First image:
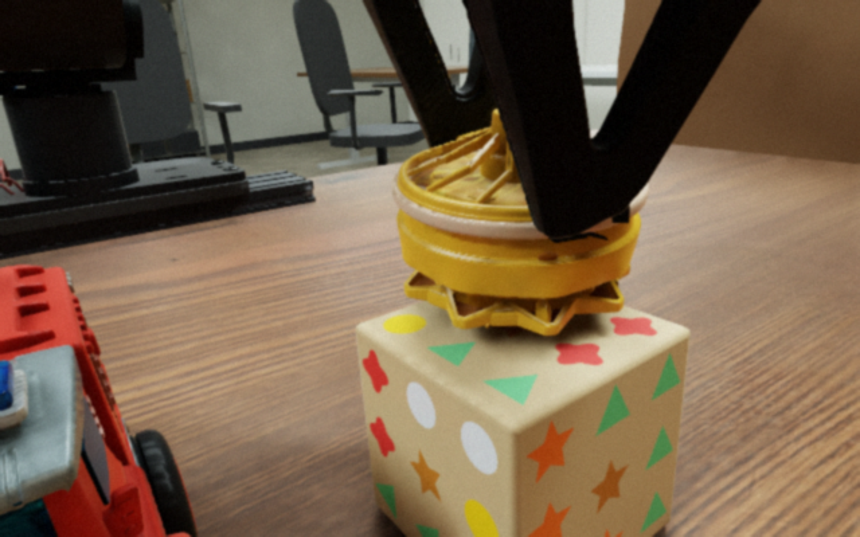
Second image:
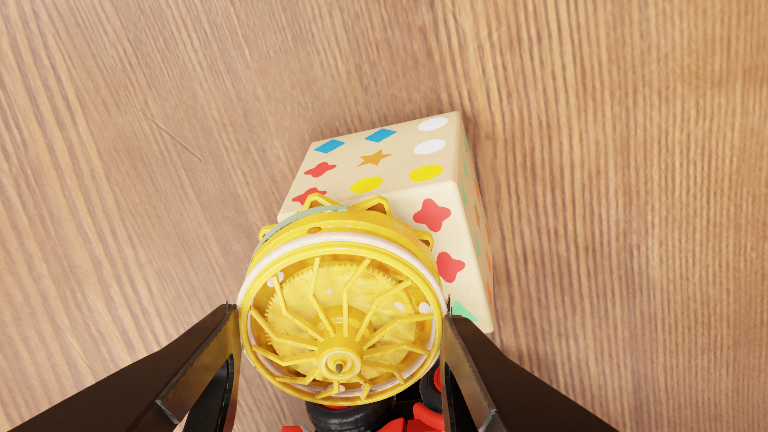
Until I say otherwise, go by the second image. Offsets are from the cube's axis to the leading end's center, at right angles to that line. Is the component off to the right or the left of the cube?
It's off to the left.

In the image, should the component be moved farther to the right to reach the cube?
Yes

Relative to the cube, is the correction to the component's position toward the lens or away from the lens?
Away from the lens

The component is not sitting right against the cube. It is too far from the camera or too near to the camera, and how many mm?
Too near to the camera, by 3.2 mm.

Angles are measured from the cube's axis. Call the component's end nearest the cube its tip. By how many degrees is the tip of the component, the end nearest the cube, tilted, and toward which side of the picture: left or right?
6° to the left

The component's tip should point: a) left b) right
b

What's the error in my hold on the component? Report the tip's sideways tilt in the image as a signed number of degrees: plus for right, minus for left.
-6°
